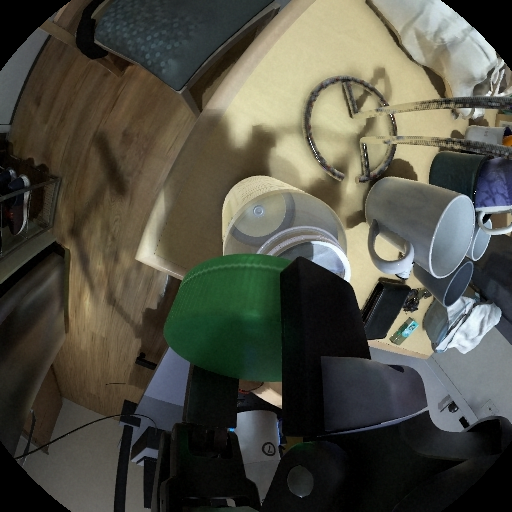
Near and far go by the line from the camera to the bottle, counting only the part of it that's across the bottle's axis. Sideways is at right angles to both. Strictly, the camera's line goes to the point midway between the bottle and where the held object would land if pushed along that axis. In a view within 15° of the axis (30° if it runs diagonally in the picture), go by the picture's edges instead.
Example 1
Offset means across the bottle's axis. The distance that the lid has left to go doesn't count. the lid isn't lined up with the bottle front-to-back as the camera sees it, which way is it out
forward, toward the camera
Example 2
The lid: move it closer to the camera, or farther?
Farther
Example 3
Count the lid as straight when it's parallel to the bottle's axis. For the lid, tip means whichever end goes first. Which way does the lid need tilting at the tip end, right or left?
Left
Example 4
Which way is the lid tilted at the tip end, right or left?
Right
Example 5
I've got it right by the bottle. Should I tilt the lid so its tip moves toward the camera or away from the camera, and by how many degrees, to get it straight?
Tip away from the camera, 11°
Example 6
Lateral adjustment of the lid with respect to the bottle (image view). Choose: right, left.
Right
